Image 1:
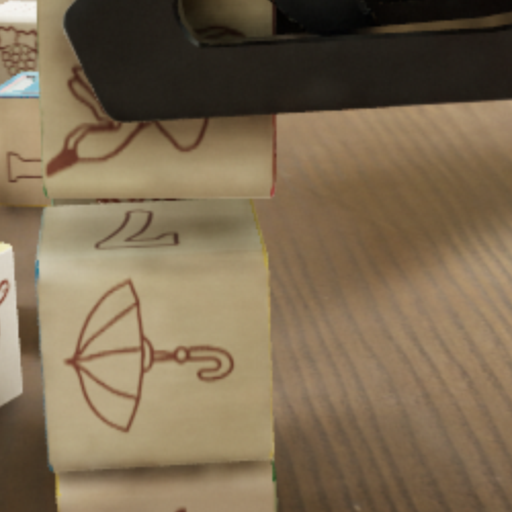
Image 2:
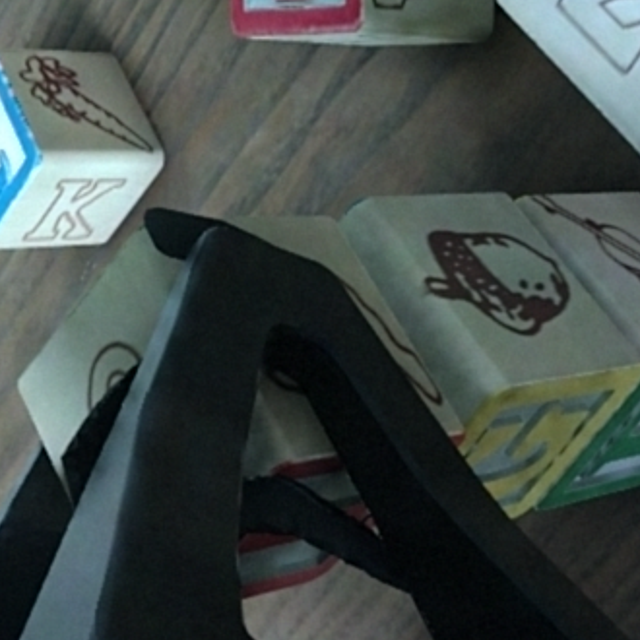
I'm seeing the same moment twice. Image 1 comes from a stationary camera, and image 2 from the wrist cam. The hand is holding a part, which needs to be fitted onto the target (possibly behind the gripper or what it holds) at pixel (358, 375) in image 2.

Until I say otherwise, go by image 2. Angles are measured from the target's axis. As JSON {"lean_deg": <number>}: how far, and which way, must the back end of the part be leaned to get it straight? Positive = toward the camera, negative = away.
{"lean_deg": -3.9}

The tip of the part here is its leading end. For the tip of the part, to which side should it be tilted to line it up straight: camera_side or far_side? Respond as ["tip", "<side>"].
["tip", "camera_side"]

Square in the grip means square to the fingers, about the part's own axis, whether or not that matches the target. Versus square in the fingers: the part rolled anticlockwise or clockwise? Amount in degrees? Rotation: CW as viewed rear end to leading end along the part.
0.6° anticlockwise

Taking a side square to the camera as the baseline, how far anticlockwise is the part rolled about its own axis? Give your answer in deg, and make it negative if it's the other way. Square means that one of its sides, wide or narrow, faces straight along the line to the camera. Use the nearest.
29.9

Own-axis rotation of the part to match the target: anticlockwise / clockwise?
anticlockwise

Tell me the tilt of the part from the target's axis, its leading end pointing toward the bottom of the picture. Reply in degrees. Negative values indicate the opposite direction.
0.8

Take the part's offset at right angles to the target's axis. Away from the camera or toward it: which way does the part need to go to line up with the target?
away

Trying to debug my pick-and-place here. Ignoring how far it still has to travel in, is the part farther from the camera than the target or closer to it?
Closer
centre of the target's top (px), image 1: (149, 226)
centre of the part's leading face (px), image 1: (166, 179)
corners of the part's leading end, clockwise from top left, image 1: (69, 159), (276, 158), (274, 201), (42, 201)
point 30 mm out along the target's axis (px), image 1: (139, 10)
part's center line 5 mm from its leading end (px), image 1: (165, 143)
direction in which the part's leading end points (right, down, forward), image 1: [0.00, 0.97, 0.24]
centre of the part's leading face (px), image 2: (330, 397)
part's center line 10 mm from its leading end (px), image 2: (269, 405)
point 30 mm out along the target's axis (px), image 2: (158, 404)
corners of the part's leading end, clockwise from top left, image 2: (339, 215), (476, 432), (321, 579), (207, 366)
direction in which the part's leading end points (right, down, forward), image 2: [0.68, 0.05, 0.73]
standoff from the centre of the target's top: 7 mm
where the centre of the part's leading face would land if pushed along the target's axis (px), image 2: (370, 390)
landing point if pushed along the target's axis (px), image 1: (168, 225)
